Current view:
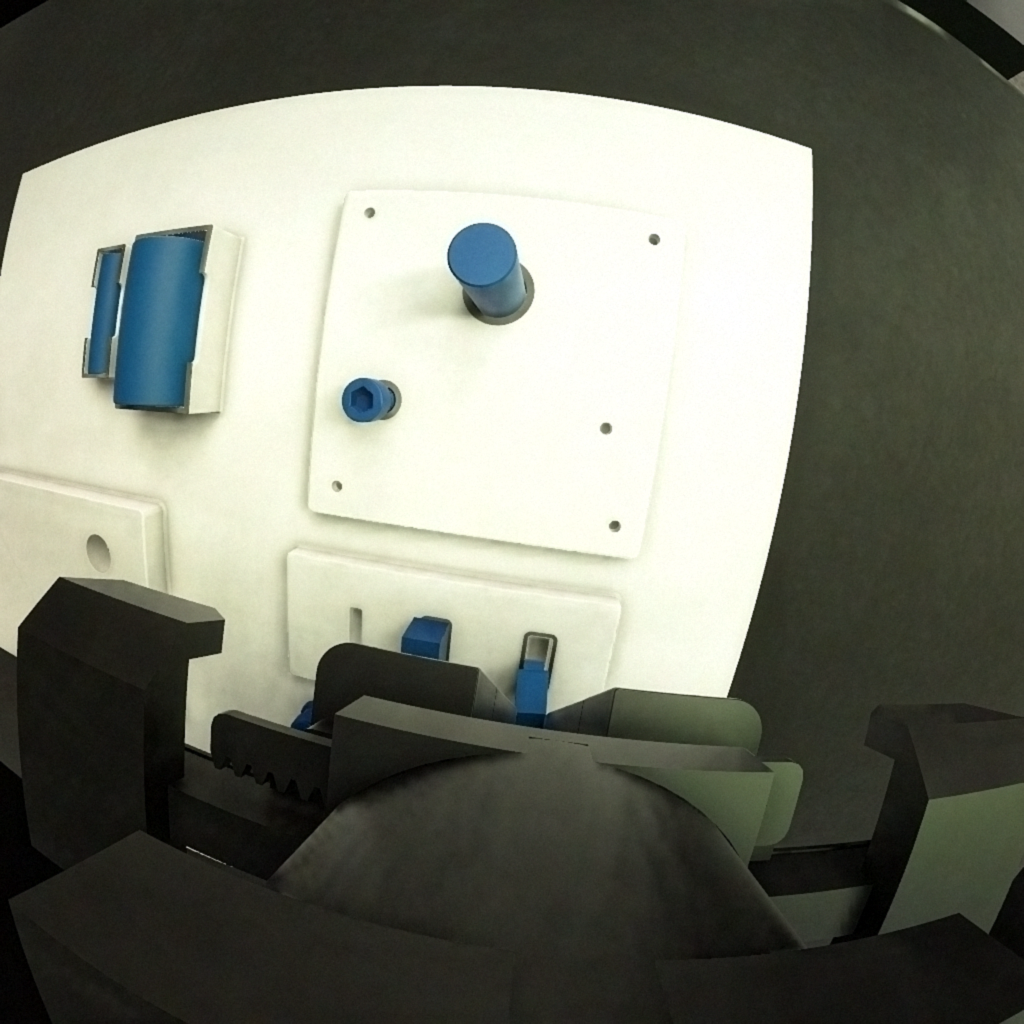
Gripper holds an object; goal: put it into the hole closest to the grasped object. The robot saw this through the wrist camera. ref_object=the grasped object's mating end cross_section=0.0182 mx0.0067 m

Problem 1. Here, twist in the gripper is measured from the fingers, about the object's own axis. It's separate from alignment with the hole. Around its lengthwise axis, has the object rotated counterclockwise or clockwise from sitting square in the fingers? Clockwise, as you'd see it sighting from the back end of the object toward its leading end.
counterclockwise
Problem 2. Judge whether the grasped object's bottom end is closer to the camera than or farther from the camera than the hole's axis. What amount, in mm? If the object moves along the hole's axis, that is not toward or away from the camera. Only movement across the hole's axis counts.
6.0 mm farther
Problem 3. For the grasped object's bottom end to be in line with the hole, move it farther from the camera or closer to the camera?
closer
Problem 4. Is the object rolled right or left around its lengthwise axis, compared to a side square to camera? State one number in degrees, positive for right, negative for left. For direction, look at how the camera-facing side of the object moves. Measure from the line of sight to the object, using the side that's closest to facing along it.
-3
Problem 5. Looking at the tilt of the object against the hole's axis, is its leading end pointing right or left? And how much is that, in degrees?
1° right
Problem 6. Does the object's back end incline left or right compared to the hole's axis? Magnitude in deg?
1° left
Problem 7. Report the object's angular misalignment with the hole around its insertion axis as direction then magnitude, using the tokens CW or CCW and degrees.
CCW 6
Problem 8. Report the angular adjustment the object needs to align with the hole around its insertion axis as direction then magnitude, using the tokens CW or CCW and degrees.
CW 6
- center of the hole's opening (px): [536, 663]
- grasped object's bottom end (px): [533, 682]
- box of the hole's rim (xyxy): [521, 636, 552, 689]
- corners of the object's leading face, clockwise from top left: [524, 659], [544, 660], [542, 705], [523, 704]
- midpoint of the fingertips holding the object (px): [531, 727]
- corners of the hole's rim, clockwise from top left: [529, 636], [552, 639], [543, 689], [521, 686]
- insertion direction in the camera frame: [0.07, -0.20, 0.98]
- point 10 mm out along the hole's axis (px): [535, 677]
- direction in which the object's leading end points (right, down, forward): [0.09, -0.21, 0.97]
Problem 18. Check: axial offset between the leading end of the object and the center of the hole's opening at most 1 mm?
no
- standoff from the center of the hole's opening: 2.9 mm
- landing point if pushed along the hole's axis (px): [533, 678]
